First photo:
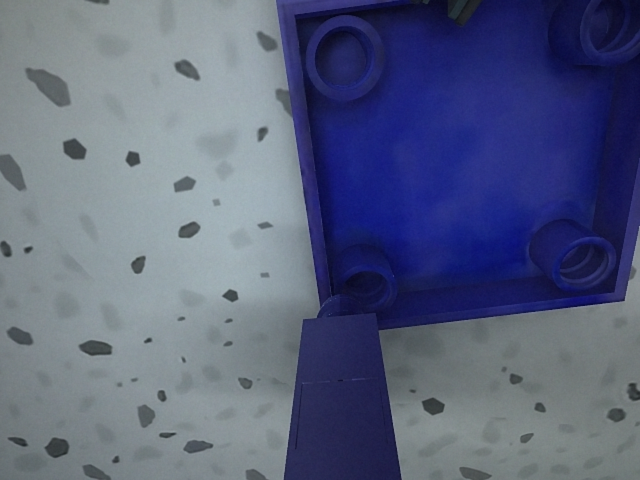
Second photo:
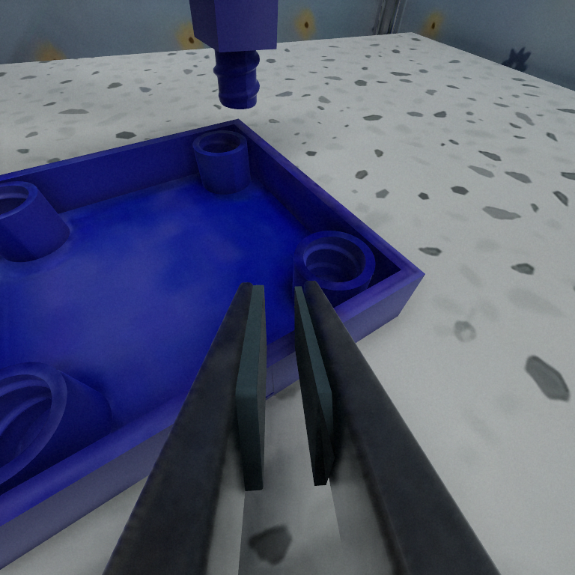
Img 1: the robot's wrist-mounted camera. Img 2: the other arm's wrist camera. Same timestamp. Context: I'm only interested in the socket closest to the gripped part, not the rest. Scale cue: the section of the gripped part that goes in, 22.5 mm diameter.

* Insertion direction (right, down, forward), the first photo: [-0.03, -0.40, 0.91]
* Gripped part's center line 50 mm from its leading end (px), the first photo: (344,387)
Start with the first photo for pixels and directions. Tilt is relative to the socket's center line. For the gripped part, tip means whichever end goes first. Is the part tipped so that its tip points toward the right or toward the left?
Its tip points toward the right.
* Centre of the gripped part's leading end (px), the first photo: (342,312)
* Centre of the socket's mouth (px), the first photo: (366,292)
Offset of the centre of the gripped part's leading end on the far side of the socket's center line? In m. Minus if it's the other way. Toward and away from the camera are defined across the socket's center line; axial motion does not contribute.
-0.004
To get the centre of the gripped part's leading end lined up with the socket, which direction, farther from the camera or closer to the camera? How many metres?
Farther, 0.004 m
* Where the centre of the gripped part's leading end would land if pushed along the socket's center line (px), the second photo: (242,138)
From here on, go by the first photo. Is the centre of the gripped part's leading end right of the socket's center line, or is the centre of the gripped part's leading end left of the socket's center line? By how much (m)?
Left, 0.014 m
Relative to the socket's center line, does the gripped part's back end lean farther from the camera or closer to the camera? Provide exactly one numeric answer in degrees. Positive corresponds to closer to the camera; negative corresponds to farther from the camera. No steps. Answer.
1
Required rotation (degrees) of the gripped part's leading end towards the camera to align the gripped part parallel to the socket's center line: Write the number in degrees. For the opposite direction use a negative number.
1
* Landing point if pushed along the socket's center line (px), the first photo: (339,290)
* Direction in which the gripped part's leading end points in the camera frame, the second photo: [-0.07, 0.62, 0.78]
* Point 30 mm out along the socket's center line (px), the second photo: (209,83)
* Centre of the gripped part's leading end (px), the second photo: (238,102)
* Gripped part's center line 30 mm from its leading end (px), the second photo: (234,30)
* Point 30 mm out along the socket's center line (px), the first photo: (374,326)
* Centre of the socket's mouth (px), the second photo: (220,142)
